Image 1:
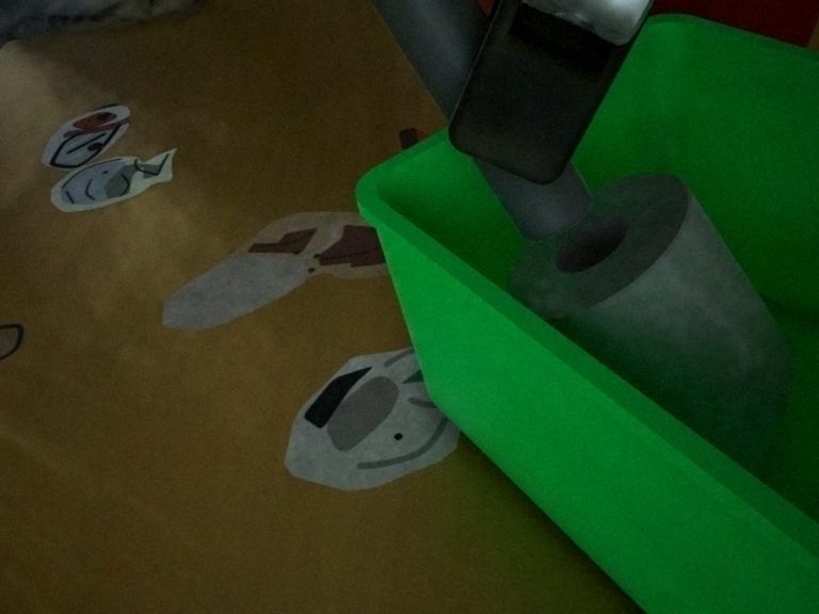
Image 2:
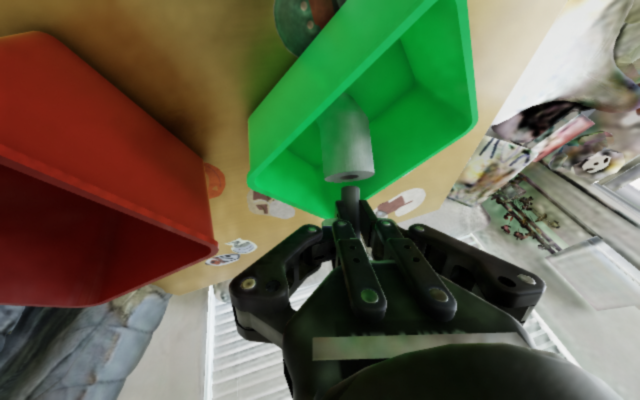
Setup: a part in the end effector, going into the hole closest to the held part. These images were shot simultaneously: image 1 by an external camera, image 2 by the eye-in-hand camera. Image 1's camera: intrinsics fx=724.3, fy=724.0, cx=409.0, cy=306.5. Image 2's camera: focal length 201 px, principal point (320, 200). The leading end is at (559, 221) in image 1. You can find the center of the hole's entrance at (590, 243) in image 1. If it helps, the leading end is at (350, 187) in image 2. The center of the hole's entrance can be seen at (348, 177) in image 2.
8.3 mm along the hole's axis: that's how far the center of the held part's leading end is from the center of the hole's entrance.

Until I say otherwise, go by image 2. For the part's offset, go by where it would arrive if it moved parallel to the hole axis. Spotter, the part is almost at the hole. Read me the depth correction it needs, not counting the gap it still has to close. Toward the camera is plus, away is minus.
+2.2 mm
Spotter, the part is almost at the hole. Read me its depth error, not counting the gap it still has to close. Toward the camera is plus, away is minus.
-2.2 mm
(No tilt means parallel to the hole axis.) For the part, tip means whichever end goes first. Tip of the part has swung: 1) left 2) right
2
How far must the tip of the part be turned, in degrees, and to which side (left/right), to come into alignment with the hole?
4.8 degrees, left
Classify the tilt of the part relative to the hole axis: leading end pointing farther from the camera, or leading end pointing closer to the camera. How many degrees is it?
farther, 5.2 degrees
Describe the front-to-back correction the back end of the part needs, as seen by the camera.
Leaning away from the camera
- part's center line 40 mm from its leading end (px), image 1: (450, 45)
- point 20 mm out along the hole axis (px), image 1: (535, 170)
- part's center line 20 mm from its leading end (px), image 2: (350, 210)
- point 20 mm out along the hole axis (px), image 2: (351, 200)
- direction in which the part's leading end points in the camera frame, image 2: [0.01, -0.98, 0.18]
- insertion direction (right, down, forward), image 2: [-0.08, -0.99, 0.11]
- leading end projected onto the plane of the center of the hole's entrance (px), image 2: (349, 177)
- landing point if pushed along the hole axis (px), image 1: (581, 250)
